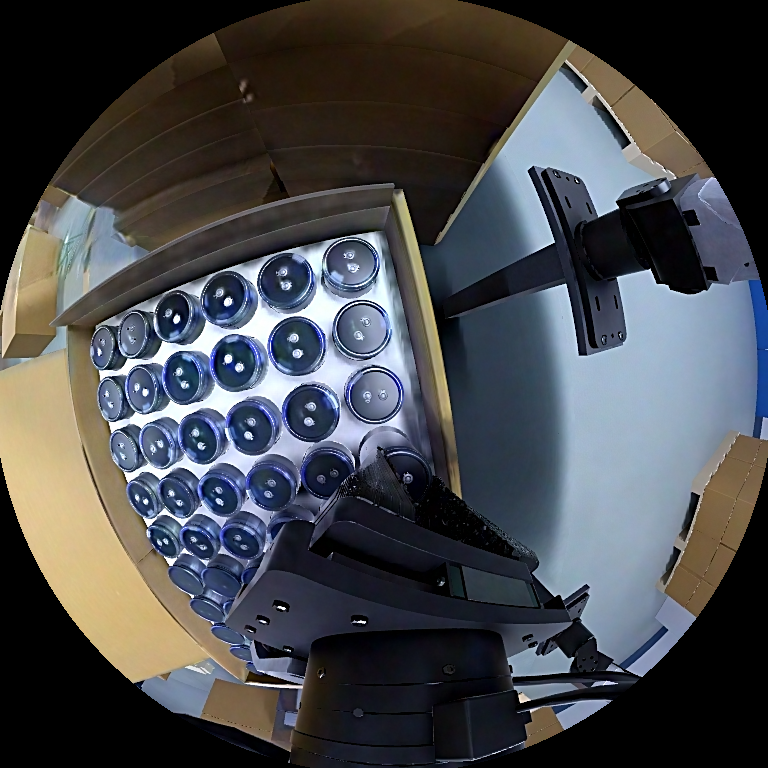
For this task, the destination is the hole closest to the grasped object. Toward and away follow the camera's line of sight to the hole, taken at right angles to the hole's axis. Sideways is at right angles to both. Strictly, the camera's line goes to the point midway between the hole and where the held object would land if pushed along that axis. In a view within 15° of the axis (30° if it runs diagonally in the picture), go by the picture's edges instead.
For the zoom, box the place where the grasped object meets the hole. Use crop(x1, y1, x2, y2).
crop(330, 390, 430, 490)
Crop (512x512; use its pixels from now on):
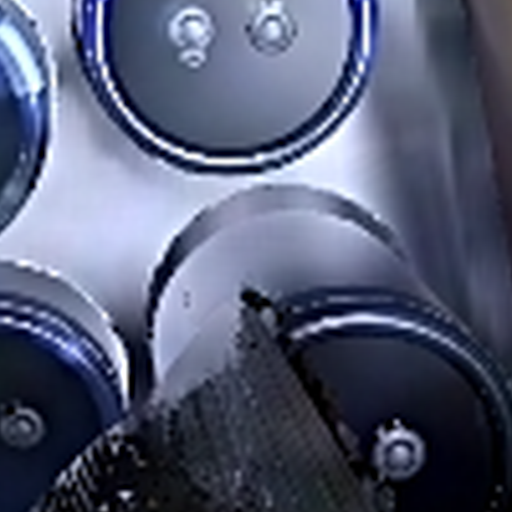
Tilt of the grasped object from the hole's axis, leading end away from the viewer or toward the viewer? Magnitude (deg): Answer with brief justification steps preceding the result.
If it were straight, the grasped object would be seen about 23° from end-on
It's seen about 19° from end-on
Its rear end leans 23 - 19 = 4° toward the viewer, so its leading end points away from the viewer
Answer: away, 4°
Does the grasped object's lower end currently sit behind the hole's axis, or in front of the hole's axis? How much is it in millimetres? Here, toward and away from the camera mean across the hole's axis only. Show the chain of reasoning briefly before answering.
Leading end at (288, 340), hole at (282, 315)
Gap along the axis ≈ 9.1 mm
Pushed straight in, it lands at (278, 319)
Its miss has a component of 1.7 px away from the viewer
Scale that way ≈ 6.31 px/mm
Offset = 1.7 / 6.31 = 0.3 mm
Answer: behind, 0.3 mm
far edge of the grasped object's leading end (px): (343, 451)
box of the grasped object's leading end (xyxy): [152, 209, 421, 465]
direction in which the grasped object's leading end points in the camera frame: [-0.14, -0.03, 0.99]
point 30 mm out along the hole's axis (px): (321, 393)
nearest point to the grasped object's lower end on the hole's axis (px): (292, 336)
